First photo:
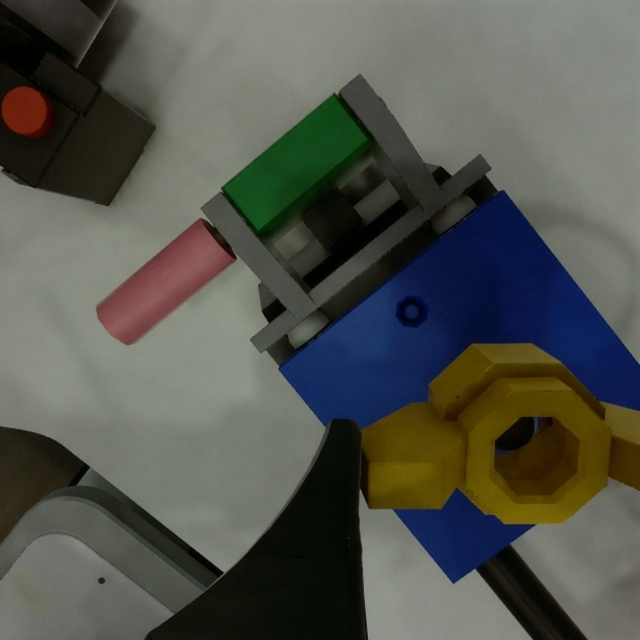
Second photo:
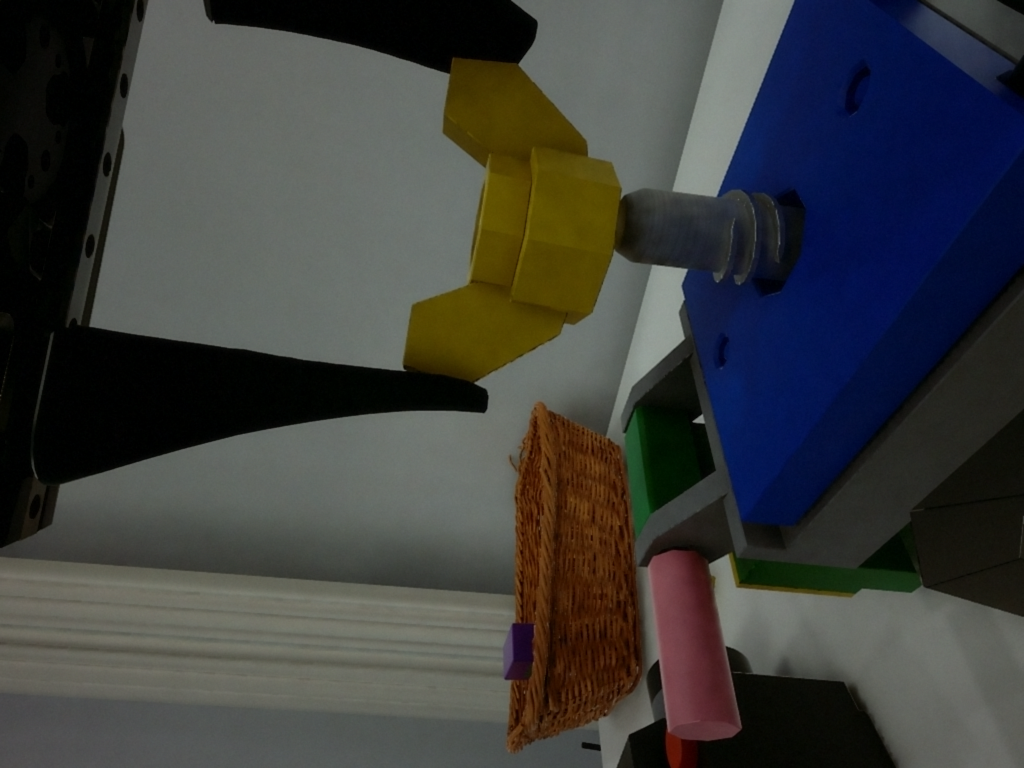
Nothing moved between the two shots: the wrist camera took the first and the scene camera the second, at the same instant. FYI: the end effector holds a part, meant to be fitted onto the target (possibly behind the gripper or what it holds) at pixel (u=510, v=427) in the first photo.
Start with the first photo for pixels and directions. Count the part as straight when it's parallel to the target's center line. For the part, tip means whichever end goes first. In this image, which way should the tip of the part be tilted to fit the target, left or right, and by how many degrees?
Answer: Right, 2.5 degrees
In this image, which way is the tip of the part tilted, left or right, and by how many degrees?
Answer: Left, 2.5 degrees
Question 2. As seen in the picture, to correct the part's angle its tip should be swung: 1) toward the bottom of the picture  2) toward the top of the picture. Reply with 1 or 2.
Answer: 1
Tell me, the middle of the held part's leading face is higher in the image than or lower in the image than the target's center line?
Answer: Higher
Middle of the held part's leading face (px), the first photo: [497, 411]
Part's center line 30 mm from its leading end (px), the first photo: [544, 466]
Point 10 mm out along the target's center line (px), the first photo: [522, 439]
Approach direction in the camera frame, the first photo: [0.05, -0.10, 0.99]
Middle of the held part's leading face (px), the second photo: [594, 247]
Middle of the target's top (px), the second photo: [619, 223]
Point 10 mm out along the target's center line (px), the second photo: [574, 217]
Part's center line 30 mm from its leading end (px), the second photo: [463, 221]
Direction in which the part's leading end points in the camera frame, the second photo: [0.98, 0.16, 0.14]
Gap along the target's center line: 4.1 mm
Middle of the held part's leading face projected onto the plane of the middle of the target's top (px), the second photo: [612, 249]
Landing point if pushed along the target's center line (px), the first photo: [493, 407]
